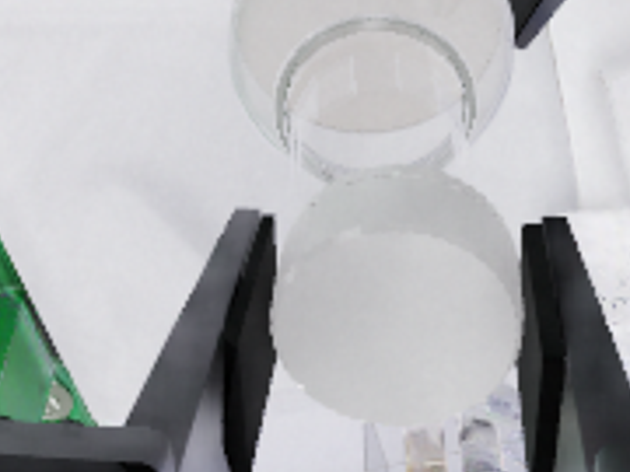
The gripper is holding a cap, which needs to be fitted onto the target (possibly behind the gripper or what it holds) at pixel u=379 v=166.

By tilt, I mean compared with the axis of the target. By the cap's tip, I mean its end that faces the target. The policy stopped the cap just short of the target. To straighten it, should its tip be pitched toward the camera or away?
Its tip should be pitched toward the camera.
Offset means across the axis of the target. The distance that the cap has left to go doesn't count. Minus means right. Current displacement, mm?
-2.1 mm
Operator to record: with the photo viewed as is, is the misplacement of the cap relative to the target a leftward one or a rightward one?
Rightward
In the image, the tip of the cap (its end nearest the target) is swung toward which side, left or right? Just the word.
right
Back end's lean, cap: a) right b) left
b
